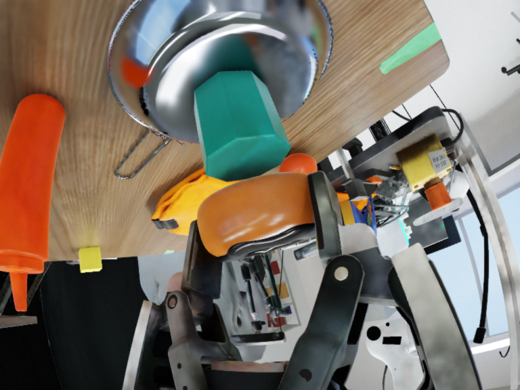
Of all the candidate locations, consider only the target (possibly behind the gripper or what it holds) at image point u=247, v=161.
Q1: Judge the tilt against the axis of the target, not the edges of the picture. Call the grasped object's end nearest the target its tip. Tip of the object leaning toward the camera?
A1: Yes

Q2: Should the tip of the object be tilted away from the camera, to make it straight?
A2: Yes

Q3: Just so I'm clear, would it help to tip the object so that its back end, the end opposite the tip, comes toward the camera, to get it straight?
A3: Yes

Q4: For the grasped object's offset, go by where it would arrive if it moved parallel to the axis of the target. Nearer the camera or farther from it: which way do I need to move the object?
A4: Nearer the camera.

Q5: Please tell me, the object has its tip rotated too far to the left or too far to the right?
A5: Too far to the right.

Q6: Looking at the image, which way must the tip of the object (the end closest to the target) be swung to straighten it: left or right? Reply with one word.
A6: left
